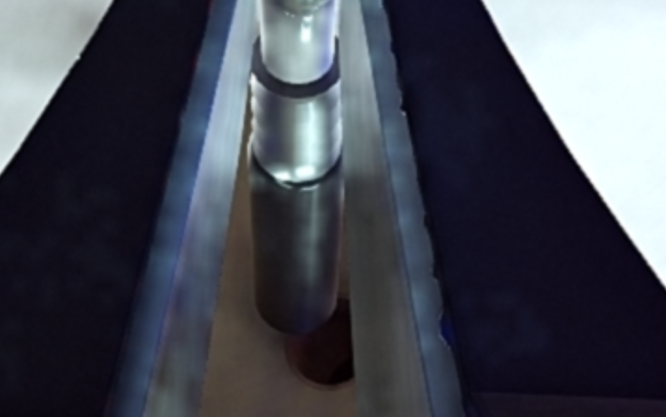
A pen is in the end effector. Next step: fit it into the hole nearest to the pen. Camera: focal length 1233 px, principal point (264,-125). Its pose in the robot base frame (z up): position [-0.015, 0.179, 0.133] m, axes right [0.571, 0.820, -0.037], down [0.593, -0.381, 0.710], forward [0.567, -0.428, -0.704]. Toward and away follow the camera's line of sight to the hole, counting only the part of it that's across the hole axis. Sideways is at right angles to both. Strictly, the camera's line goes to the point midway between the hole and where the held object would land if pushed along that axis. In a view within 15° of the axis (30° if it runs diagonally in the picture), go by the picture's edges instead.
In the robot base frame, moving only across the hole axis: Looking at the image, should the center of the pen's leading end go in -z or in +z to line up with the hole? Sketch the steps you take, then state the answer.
Move right ≈ 1.4 mm, along [0.26, 0.82, -0.50]
Move away from the camera ≈ -7.7 mm, along [-0.15, -0.48, -0.86]
z: 1.4 × -0.5 + -7.7 × -0.86 = 5.9 mm
=> +z
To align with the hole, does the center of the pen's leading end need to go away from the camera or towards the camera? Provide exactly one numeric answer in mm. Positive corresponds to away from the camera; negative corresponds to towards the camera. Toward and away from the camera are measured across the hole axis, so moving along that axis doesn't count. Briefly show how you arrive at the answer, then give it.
Leading end at (295,298), hole at (332,340)
Gap along the axis ≈ 1.6 mm
Pushed straight in, it lands at (298,303)
Its miss has a component of 49.8 px away from the camera
Scale that way ≈ 6.43 px/mm
Offset = 49.8 / 6.43 = 7.7 mm
=> -7.7
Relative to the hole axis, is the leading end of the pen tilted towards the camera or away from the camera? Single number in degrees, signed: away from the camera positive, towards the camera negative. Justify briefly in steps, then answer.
Leading end at (295,298)
50 mm back along its center line: (297,95)
If it were straight, that would be at (176,105)
The difference has a component of 46.2 px towards the camera
At about 6.75 px/mm, that's 46.2 / 6.75 = 6.8 mm
Its rear end leans asin(6.8 / 50) = 8° that way, so its leading end points away from the camera
=> +8
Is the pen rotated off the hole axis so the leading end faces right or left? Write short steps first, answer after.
Leading end at (295,298)
50 mm back along its center line: (297,95)
If it were straight, that would be at (176,105)
The difference has a component of 106.9 px right
At about 8.66 px/mm, that's 106.9 / 8.66 = 12.3 mm
Its rear end leans asin(12.3 / 50) = 14° that way, so its leading end points left
=> left
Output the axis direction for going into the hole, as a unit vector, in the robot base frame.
[0.95, -0.30, 0.00]
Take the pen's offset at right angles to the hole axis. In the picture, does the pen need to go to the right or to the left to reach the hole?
It needs to go to the right.
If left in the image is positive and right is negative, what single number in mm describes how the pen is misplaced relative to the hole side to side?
+1.4 mm
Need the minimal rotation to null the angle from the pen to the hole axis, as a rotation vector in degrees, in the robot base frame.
[0, 0, 16]
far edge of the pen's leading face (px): (276,263)
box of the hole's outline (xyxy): [289, 298, 375, 384]
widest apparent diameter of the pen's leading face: 83 px
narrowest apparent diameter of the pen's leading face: 78 px
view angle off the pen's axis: 26 degrees
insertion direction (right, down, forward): [0.30, 0.68, 0.67]
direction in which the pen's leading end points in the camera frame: [0.01, 0.71, 0.71]
